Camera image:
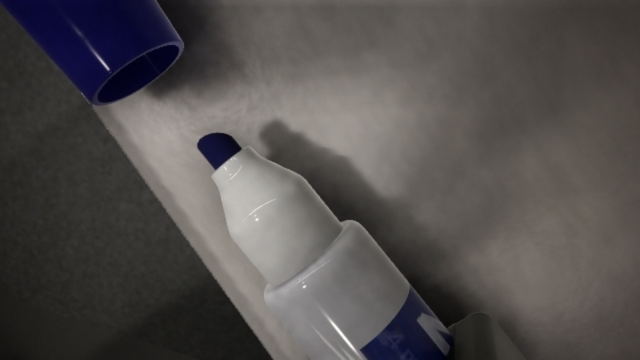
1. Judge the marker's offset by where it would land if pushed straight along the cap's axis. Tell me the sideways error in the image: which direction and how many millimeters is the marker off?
Right, 1.9 mm

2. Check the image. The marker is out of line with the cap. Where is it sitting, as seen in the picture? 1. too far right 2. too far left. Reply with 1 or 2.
1

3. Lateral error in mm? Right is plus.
1.9 mm

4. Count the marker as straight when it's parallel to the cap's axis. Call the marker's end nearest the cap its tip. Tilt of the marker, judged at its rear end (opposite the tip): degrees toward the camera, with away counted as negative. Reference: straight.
2.8°

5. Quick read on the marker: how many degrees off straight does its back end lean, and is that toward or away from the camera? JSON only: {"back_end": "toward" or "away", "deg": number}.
{"back_end": "toward", "deg": 2.8}

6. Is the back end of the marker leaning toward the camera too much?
Yes

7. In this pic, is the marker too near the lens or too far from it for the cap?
Too near

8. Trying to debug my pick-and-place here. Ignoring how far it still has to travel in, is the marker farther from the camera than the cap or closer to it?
Closer

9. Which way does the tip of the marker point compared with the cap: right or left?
Left

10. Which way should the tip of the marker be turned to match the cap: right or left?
Right
